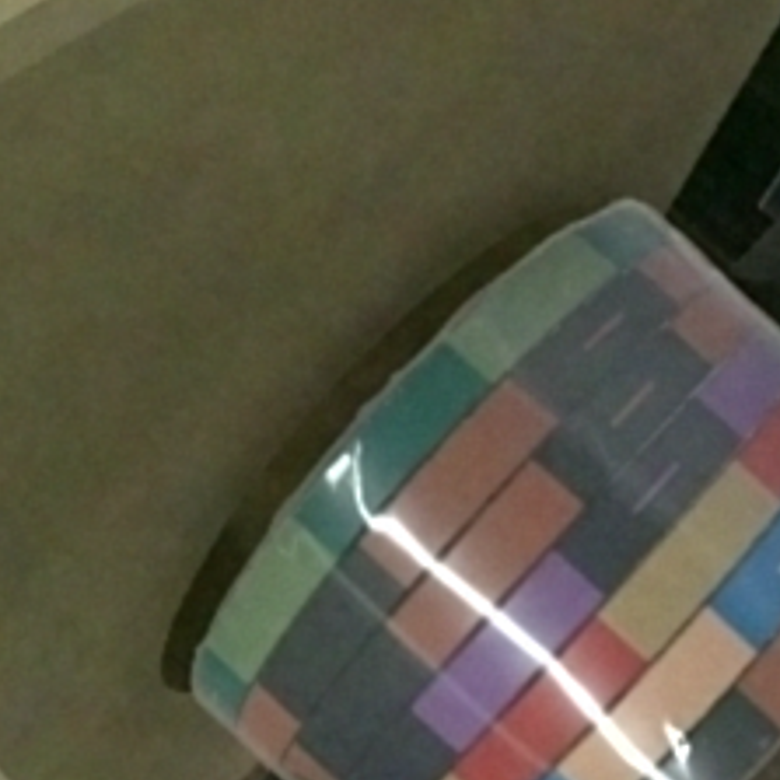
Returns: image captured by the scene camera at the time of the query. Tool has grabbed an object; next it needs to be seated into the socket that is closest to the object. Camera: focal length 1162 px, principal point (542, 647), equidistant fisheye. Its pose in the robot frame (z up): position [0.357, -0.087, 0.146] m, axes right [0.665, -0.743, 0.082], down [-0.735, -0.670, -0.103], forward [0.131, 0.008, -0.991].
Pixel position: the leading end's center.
(414, 447)
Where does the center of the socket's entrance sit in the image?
(393, 456)
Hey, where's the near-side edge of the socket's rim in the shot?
(322, 398)
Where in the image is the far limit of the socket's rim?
(434, 490)
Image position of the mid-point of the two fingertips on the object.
(541, 575)
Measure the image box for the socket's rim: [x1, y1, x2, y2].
[160, 202, 602, 692]
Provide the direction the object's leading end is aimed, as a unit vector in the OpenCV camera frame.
[-0.74, -0.67, -0.03]
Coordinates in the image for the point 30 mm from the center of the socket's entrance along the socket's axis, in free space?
(730, 759)
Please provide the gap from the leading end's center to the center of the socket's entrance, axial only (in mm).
1.6
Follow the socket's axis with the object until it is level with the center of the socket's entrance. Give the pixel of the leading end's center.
(395, 431)
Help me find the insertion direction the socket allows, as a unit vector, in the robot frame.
[0.00, 1.00, 0.00]
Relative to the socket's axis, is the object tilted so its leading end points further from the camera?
no
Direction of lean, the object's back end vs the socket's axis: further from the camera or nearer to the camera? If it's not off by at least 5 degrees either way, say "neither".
neither
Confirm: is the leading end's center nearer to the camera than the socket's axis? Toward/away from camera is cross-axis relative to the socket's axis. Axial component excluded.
yes
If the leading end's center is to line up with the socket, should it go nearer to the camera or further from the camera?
further
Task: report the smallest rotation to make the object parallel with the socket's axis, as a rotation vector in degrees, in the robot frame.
[-2, 0, 0]
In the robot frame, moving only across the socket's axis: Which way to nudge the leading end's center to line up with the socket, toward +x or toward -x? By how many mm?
0.4 mm -x
